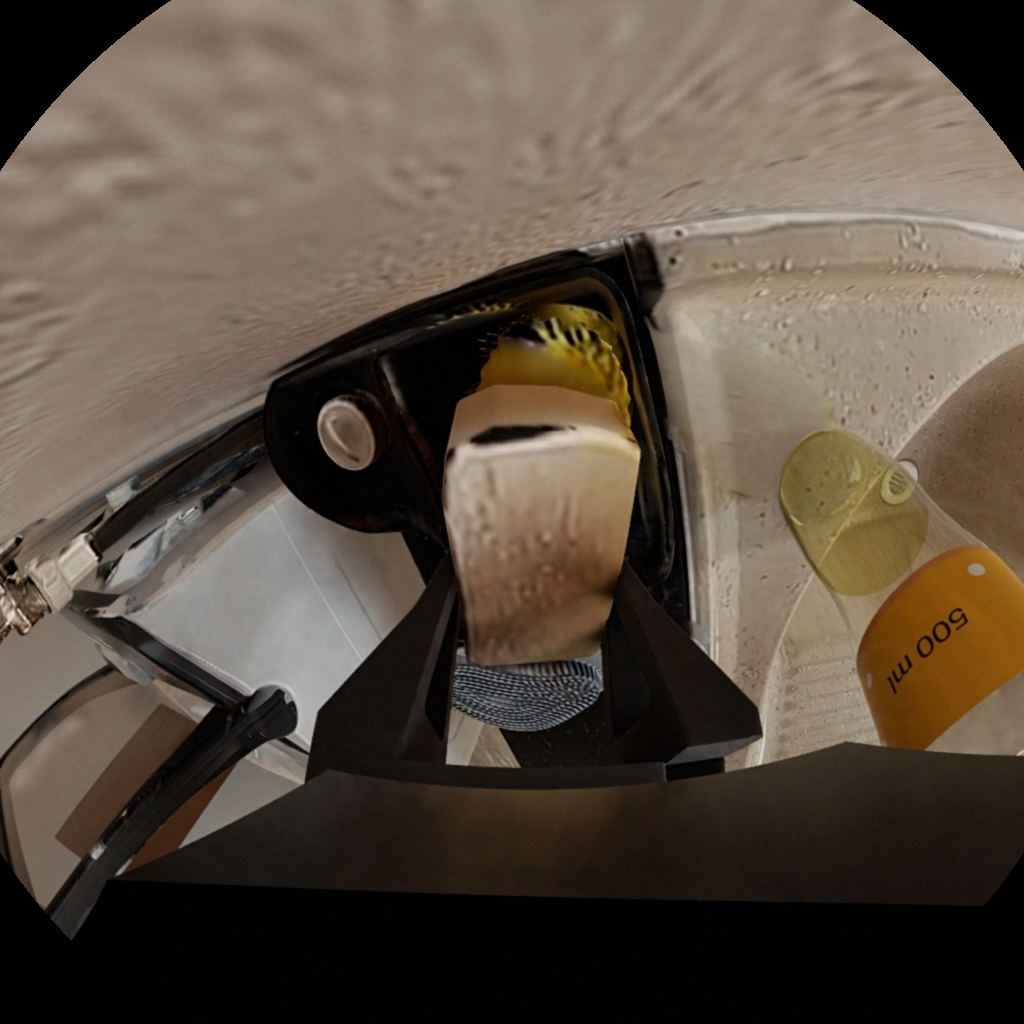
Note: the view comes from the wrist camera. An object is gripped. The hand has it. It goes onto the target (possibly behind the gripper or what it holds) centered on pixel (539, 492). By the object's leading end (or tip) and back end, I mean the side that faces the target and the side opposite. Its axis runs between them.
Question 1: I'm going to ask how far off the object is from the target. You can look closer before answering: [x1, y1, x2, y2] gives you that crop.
[300, 250, 840, 790]
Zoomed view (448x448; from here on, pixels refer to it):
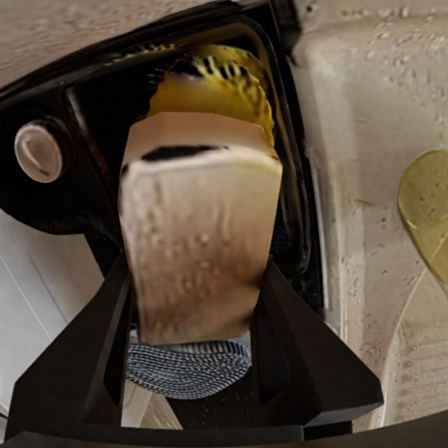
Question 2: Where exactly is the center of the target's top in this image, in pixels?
[198, 201]
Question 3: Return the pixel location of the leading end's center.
[192, 218]
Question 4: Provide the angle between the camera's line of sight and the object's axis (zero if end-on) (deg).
38.6
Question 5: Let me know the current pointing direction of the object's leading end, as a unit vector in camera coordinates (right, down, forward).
[0.02, -0.62, 0.78]
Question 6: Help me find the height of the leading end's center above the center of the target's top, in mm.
16.8
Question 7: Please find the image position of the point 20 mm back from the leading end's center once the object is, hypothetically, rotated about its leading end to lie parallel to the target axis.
[180, 246]
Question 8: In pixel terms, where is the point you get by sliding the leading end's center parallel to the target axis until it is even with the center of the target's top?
[200, 200]
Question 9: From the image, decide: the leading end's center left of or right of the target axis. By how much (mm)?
0.7 mm right
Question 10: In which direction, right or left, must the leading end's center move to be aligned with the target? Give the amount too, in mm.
0.7 mm left
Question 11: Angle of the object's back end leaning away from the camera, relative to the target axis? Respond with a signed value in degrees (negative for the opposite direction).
4.1
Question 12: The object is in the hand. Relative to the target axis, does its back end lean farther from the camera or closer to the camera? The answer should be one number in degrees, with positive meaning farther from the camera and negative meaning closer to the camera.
4.1
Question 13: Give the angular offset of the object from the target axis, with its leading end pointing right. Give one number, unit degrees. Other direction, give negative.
-15.8
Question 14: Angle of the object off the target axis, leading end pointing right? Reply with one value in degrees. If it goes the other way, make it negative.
-15.8
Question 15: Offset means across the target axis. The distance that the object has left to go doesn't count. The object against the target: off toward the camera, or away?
toward the camera
